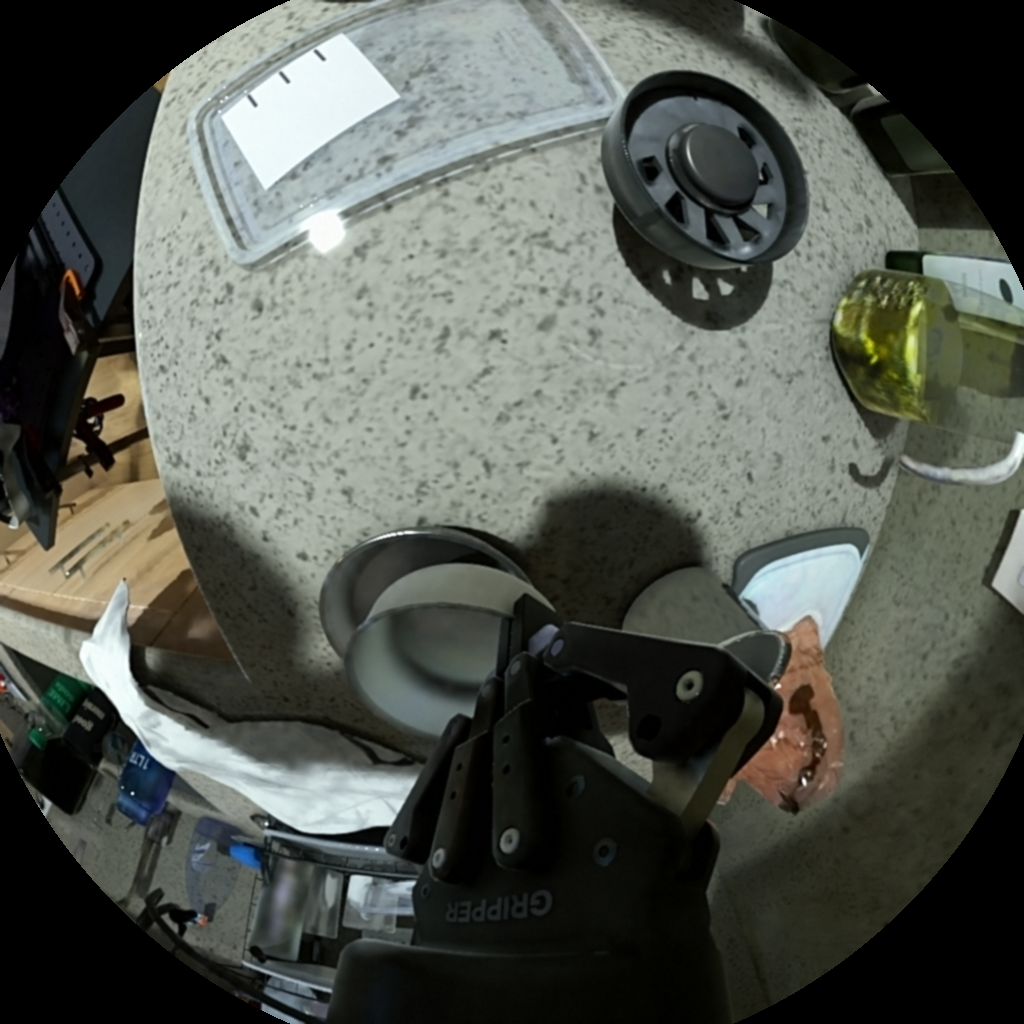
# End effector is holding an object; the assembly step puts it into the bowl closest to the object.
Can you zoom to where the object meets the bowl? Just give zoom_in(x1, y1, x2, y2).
zoom_in(280, 290, 800, 810)
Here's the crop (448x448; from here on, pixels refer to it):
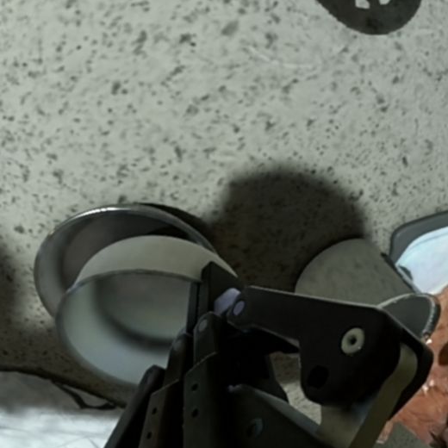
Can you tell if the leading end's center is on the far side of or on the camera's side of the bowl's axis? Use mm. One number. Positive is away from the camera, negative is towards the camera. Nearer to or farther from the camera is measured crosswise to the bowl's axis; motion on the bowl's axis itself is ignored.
-13.1
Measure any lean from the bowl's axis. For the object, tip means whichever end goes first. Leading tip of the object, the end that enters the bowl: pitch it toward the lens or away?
Away
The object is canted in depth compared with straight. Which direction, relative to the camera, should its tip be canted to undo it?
Away from the camera
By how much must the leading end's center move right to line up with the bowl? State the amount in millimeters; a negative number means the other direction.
-22.4
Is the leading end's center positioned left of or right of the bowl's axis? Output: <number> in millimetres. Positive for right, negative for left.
22.4
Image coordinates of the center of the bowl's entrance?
[127, 294]
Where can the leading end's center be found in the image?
[162, 294]
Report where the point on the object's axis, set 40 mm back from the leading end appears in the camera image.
[154, 344]
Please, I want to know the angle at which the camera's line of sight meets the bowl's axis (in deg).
43°
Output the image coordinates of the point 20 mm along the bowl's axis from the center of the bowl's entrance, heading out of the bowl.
[125, 315]
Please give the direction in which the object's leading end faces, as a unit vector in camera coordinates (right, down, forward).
[0.02, -0.45, 0.89]
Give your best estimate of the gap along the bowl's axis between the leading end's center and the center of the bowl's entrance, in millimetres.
12.1 mm
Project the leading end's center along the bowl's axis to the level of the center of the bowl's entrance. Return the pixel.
[162, 282]
